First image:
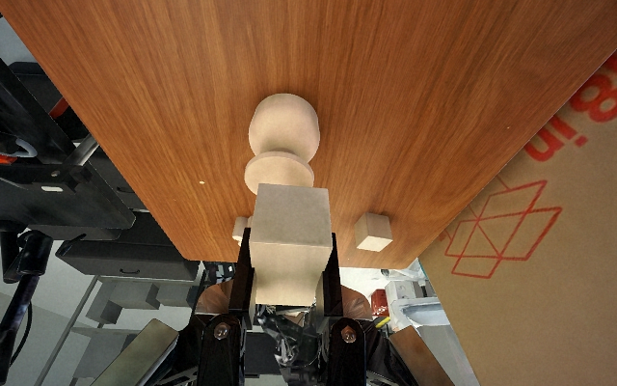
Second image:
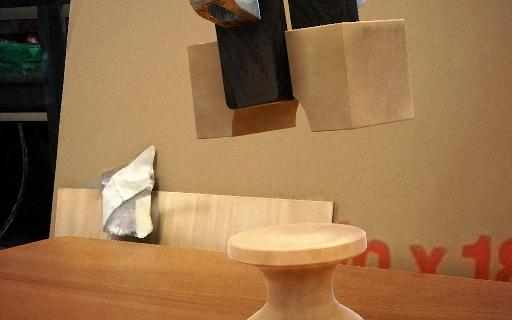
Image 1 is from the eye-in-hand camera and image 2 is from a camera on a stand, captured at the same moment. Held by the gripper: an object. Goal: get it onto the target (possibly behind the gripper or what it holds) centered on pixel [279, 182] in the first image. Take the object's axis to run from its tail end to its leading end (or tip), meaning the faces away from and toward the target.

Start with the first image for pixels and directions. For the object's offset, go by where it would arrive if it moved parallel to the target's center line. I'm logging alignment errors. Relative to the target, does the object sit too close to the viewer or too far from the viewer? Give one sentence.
It sits too close to the viewer.
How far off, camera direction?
2.1 mm too close to the camera.
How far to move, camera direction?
2.1 mm away from the camera.
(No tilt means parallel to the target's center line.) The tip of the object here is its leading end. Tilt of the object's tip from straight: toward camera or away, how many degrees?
Away, 3.7°
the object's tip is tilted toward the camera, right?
no
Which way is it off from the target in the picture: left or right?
Right
